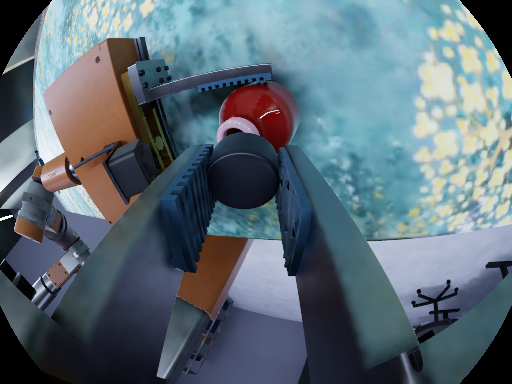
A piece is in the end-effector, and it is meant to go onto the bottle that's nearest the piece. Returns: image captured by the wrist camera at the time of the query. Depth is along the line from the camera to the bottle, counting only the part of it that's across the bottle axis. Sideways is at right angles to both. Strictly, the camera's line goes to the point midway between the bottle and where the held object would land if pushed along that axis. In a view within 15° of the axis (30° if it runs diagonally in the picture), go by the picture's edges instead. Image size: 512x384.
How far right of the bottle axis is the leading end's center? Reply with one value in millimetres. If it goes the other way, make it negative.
8.7
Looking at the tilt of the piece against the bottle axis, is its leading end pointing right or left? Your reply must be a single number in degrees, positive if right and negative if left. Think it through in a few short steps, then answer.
Leading end at (244, 162)
10 mm back along its center line: (242, 177)
If it were straight, that would be at (233, 176)
The difference has a component of 7.7 px right
At about 2.83 px/mm, that's 7.7 / 2.83 = 2.7 mm
Its back end leans asin(2.7 / 10) = 16° that way, so its leading end points left
Answer: -16
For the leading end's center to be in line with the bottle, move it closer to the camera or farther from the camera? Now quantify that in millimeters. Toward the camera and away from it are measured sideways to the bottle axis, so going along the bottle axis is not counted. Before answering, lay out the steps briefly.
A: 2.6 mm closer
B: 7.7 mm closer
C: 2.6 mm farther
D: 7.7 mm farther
Leading end at (244, 162), bottle at (235, 142)
Gap along the axis ≈ 15.5 mm
Pushed straight on, it lands at (258, 145)
Its miss has a component of 13.6 px closer to the camera
Scale that way ≈ 1.76 px/mm
Offset = 13.6 / 1.76 = 7.7 mm
Answer: D
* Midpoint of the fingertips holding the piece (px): (244, 172)
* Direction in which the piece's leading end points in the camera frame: [0.01, -0.66, 0.75]
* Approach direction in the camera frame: [0.35, -0.62, 0.70]
